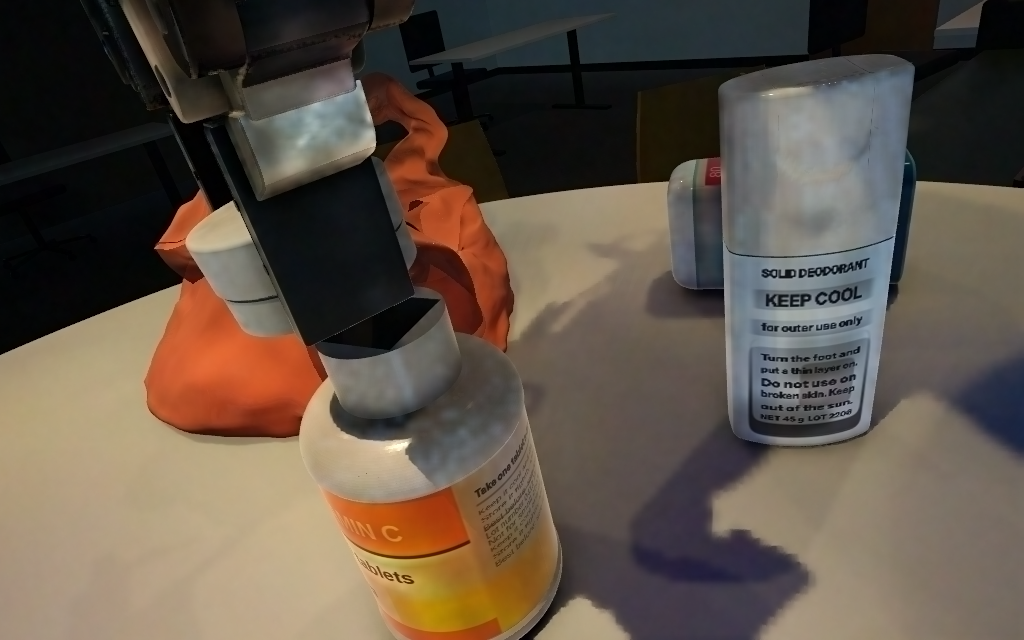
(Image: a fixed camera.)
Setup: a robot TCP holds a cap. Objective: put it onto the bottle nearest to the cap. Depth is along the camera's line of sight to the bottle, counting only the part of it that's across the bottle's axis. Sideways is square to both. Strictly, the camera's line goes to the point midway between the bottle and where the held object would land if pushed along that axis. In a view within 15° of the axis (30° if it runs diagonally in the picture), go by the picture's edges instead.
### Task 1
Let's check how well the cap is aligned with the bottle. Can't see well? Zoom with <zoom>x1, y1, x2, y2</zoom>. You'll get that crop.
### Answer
<zoom>120, 100, 460, 440</zoom>
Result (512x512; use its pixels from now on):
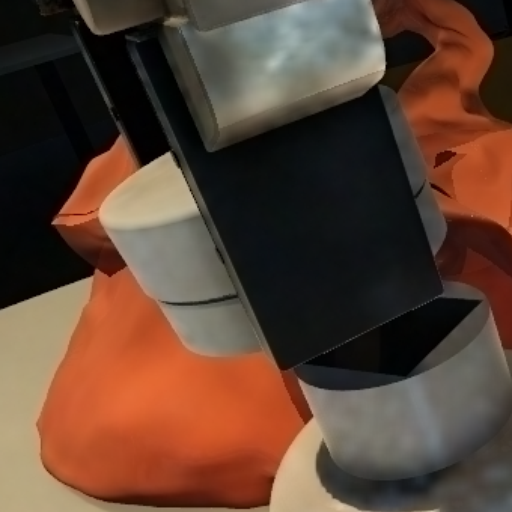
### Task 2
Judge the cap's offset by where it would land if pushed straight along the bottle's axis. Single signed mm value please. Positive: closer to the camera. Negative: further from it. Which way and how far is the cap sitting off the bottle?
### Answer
7
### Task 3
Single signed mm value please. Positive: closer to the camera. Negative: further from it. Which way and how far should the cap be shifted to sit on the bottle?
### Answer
-7
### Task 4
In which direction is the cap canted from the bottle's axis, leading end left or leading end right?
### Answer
Right
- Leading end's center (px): (315, 273)
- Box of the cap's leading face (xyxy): [180, 205, 446, 356]
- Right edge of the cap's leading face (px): (443, 216)
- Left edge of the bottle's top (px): (291, 367)
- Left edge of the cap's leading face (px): (180, 332)
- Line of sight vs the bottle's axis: 63°
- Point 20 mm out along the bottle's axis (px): (348, 213)
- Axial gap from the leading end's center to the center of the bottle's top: 16 mm
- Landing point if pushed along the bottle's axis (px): (353, 369)
